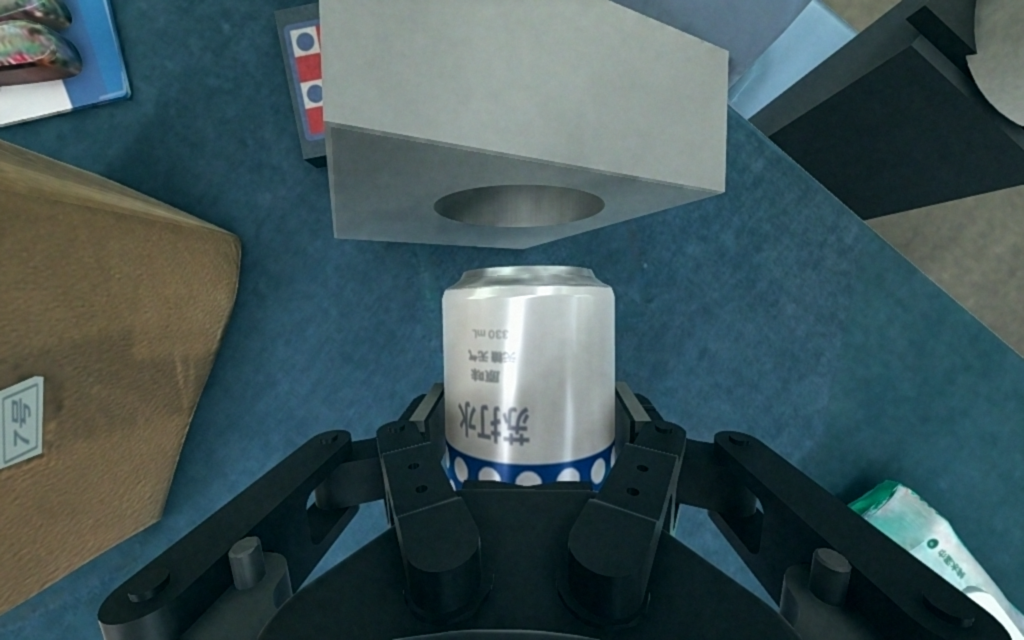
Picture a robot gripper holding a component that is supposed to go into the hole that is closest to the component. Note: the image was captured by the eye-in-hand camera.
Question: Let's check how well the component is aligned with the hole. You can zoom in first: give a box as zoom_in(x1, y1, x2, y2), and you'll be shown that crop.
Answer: zoom_in(310, 60, 850, 600)
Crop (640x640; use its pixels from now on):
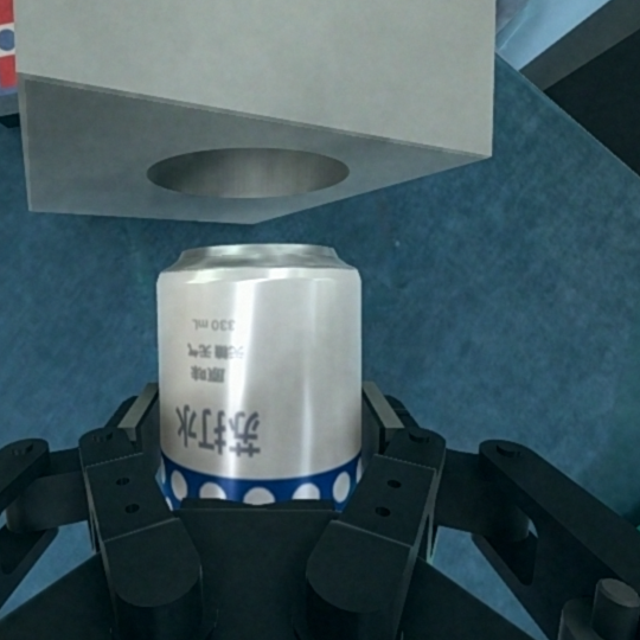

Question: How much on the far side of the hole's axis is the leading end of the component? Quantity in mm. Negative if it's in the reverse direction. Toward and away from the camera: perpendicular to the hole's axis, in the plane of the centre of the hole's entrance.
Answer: -8.4

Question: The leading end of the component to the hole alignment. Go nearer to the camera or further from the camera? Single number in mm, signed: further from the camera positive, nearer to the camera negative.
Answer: 8.4

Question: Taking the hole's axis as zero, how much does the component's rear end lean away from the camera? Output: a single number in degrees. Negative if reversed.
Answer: -1

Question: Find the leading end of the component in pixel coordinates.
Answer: [257, 250]

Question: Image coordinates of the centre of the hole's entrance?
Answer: [247, 178]

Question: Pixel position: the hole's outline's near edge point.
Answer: [246, 147]

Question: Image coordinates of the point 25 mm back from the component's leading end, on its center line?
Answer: [258, 327]

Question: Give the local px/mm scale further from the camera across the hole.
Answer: 0.7

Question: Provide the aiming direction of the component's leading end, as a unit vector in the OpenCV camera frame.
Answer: [-0.01, -1.00, -0.05]

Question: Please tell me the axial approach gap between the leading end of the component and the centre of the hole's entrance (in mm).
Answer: 25.3

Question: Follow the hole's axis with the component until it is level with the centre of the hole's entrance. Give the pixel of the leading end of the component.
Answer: [257, 172]

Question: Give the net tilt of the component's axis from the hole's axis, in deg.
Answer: 1
